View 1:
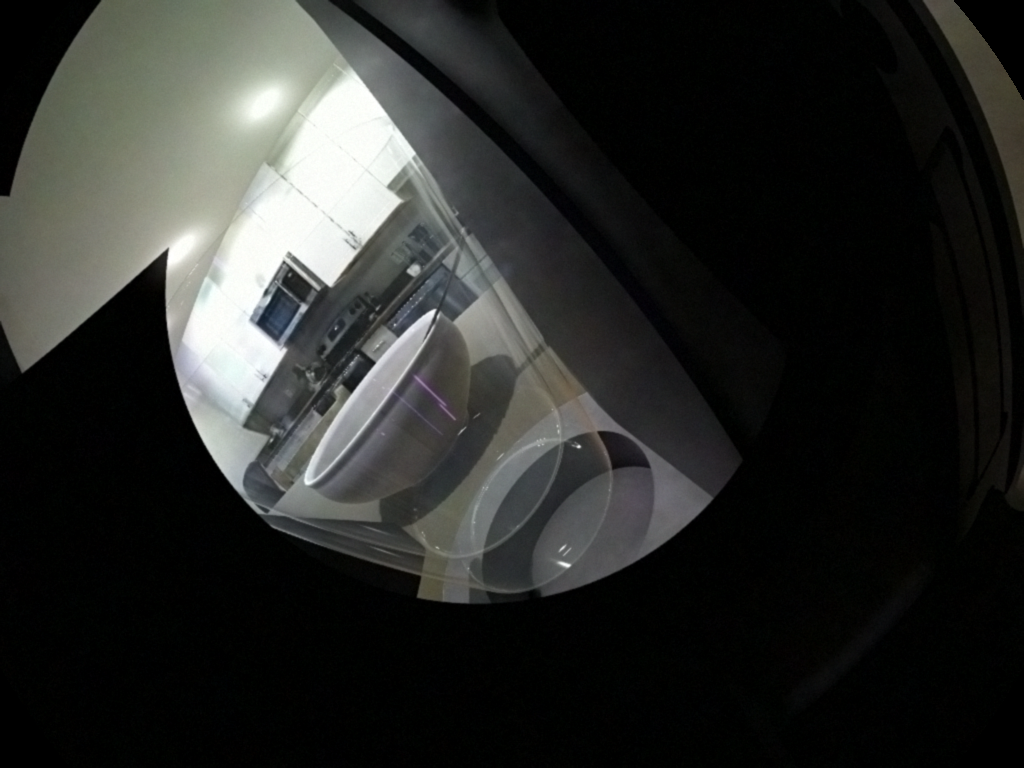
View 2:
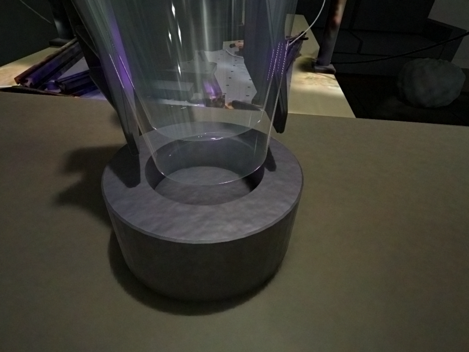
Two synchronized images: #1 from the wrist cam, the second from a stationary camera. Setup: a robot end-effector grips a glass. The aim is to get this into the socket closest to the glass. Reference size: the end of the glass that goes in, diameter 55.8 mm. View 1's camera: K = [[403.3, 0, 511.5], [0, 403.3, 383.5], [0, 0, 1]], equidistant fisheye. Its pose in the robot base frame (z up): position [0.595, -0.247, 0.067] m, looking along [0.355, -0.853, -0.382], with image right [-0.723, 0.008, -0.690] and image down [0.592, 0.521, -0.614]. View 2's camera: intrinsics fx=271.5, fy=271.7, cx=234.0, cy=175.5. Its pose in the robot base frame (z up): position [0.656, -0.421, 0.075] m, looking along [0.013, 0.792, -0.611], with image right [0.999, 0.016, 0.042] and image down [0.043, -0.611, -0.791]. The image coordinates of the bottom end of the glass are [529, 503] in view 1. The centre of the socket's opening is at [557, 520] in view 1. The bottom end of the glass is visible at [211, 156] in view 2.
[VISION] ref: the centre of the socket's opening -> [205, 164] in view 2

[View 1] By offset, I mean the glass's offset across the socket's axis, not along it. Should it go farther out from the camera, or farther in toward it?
Farther in toward the camera, 4.9 mm.

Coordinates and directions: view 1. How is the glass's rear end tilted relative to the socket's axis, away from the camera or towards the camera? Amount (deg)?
Towards, 8°

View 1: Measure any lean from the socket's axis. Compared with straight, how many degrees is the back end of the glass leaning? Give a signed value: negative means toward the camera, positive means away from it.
-8°
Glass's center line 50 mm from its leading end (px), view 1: [378, 387]
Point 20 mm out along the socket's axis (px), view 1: [503, 483]
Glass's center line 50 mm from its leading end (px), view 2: [199, 33]
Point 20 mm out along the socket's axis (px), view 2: [204, 127]
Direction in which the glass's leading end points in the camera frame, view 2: [0.05, 0.85, 0.52]
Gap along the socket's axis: 7.1 mm
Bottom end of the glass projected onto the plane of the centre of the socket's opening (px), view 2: [211, 169]
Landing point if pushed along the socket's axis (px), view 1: [546, 516]

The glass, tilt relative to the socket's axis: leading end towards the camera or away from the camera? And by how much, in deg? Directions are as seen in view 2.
Towards, 6°

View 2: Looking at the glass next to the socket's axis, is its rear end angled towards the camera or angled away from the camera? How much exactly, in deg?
Away, 6°

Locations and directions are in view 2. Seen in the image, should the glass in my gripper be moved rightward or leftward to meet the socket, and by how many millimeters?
Leftward, 2.9 mm

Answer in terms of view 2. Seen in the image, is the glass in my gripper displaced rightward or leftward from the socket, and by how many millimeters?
Rightward, 2.9 mm

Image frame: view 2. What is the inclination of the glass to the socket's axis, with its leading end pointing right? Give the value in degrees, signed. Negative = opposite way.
+5
